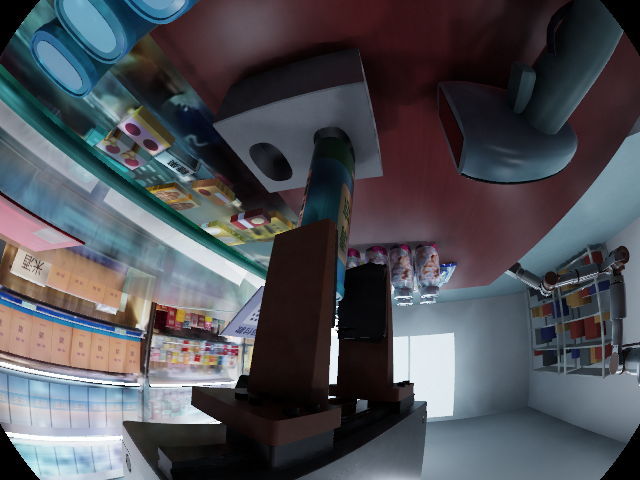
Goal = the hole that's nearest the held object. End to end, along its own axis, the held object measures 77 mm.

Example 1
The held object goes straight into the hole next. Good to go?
Not yet. Swing the held object's back end 5.8° to the right, pivoting on its leading end. Then push it straight in.
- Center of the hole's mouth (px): (335, 150)
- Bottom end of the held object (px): (335, 160)
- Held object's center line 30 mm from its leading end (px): (329, 203)
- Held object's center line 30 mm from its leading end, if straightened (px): (335, 204)
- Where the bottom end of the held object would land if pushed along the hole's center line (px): (335, 151)
